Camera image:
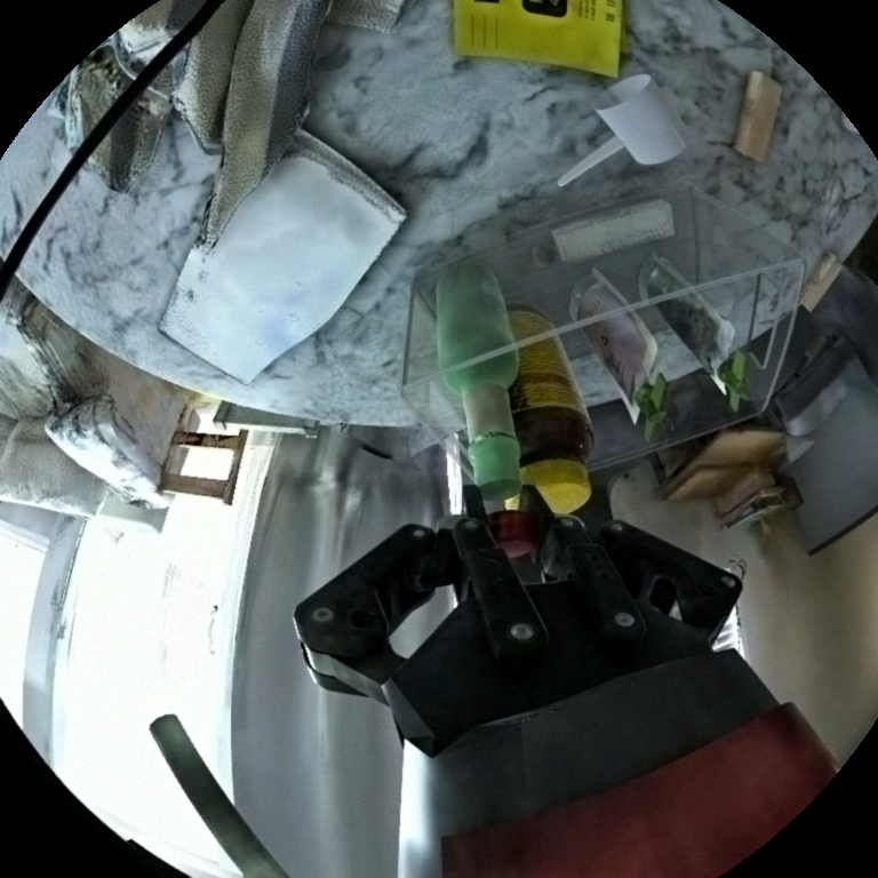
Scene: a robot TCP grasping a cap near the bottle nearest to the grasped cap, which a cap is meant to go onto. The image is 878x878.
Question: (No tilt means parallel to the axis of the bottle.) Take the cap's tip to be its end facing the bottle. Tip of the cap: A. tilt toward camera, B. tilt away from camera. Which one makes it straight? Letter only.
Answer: A
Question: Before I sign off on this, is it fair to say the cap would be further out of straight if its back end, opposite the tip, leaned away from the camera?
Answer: No
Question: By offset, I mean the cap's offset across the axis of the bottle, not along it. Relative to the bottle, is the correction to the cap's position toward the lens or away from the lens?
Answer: Away from the lens
